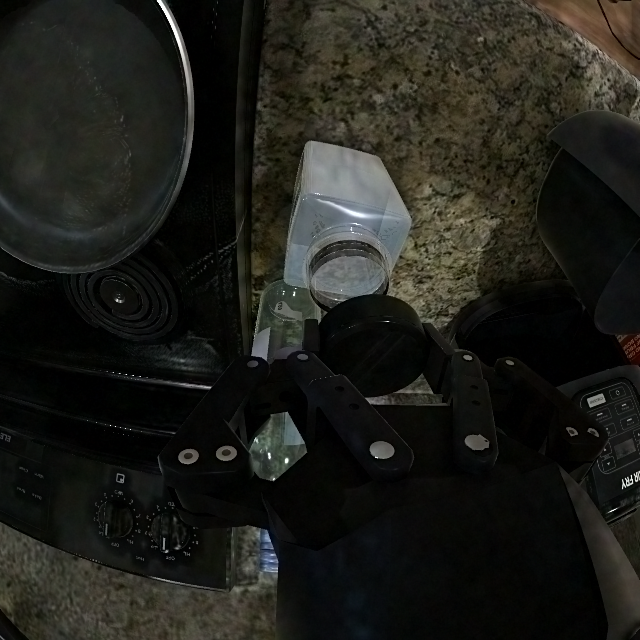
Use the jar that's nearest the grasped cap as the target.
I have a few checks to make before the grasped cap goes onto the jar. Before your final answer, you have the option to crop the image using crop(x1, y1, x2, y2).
crop(270, 220, 450, 400)
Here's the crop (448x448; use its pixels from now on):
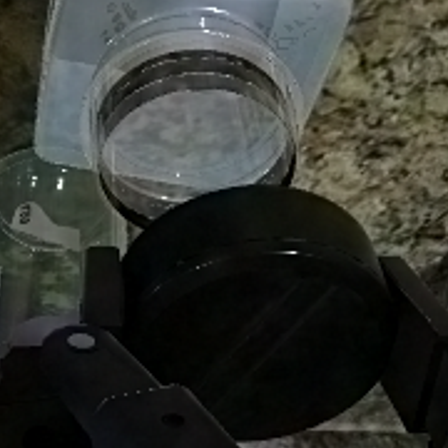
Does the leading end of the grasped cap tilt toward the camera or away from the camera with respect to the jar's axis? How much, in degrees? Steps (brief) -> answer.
If it were straight, the grasped cap would be seen about 50° from end-on
It's seen about 44° from end-on
Its back end leans 50 - 44 = 6° toward the camera, so its leading end points away from the camera
Answer: Away, 6°
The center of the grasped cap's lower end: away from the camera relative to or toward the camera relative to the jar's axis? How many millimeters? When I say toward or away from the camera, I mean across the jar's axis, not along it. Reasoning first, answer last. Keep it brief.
Leading end at (247, 290), jar at (198, 169)
Gap along the axis ≈ 34.0 mm
Pushed straight on, it lands at (230, 180)
Its miss has a component of 14.7 px away from the camera
Scale that way ≈ 3.21 px/mm
Offset = 14.7 / 3.21 = 4.6 mm
Answer: Away, 4.6 mm
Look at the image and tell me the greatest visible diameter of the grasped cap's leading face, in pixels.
265 px
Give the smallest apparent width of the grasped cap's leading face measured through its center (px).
191 px
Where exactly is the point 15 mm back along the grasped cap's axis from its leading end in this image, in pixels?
(256, 343)
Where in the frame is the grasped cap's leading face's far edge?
(256, 374)
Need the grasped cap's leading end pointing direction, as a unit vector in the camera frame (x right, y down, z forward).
[-0.01, -0.65, 0.76]
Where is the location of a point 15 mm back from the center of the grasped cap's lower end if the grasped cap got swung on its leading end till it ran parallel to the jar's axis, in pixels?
(255, 348)
